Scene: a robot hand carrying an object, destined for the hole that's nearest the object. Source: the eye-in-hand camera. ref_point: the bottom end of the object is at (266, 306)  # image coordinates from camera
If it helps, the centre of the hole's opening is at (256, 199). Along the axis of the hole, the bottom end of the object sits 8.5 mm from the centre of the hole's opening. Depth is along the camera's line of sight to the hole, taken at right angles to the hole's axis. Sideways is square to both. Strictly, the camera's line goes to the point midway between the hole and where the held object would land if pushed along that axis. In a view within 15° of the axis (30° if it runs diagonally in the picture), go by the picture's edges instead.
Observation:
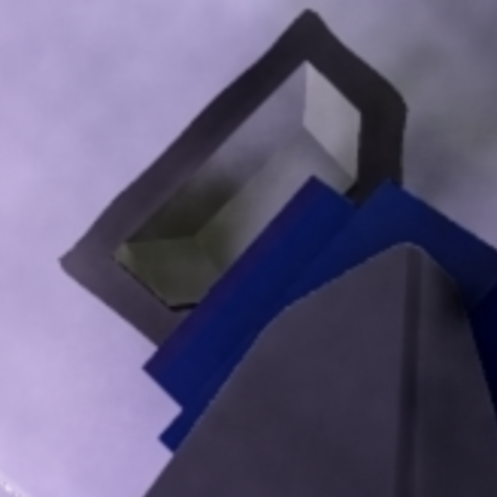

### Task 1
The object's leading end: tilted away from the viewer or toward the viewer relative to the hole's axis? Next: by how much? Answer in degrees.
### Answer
1 degree away
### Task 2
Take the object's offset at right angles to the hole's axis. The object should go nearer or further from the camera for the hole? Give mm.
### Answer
Nearer, 2 mm.
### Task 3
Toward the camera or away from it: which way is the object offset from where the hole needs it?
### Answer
Away
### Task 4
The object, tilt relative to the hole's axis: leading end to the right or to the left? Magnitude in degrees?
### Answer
7 degrees left
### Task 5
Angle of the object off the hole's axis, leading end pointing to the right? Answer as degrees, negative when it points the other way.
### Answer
-7
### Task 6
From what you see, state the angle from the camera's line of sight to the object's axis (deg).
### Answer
31
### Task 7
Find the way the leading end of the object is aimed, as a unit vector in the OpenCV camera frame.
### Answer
[-0.41, -0.23, 0.88]
